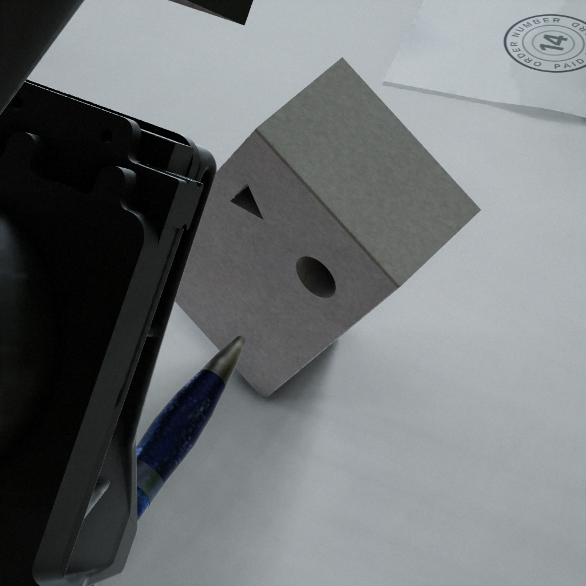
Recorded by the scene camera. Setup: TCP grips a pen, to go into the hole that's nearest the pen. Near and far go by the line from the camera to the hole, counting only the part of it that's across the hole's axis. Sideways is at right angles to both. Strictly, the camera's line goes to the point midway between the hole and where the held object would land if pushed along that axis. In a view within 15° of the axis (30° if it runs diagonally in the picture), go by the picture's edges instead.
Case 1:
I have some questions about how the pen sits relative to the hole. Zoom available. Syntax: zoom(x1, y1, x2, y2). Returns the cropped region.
zoom(140, 140, 430, 430)
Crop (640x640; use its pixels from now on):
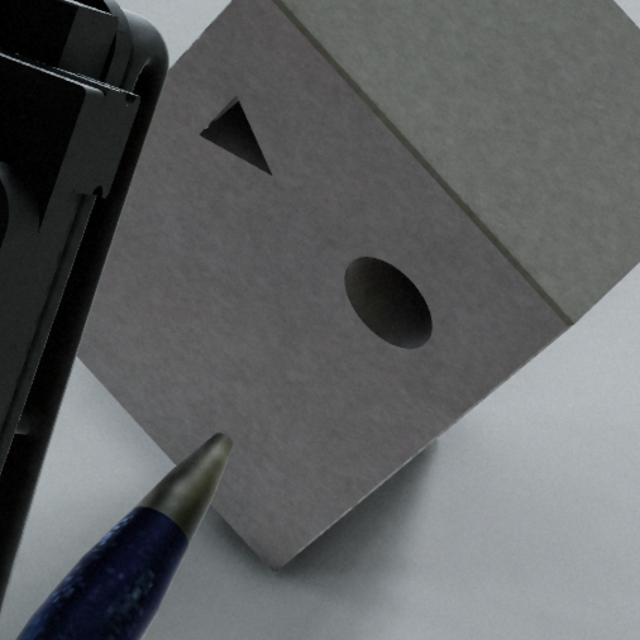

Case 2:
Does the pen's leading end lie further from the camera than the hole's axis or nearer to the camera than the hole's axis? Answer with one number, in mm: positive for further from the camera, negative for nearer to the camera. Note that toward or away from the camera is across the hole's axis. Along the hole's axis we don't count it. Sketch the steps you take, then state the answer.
Leading end at (224, 440), hole at (388, 303)
Gap along the axis ≈ 34.3 mm
Pushed straight in, it lands at (410, 270)
Its miss has a component of 38.4 px nearer to the camera
Scale that way ≈ 4.98 px/mm
Offset = 38.4 / 4.98 = 7.7 mm
So: -7.7

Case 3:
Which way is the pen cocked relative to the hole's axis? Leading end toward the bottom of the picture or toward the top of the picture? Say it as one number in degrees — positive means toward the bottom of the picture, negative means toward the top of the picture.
-10

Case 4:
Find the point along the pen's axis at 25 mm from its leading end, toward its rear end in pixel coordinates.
(107, 601)

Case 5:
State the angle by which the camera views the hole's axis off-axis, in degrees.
55 degrees

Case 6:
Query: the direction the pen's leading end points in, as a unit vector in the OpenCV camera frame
[0.49, -0.69, 0.54]

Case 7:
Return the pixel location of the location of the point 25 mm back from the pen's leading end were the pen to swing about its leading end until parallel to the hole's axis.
(79, 572)

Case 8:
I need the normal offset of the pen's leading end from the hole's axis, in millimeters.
7.8 mm
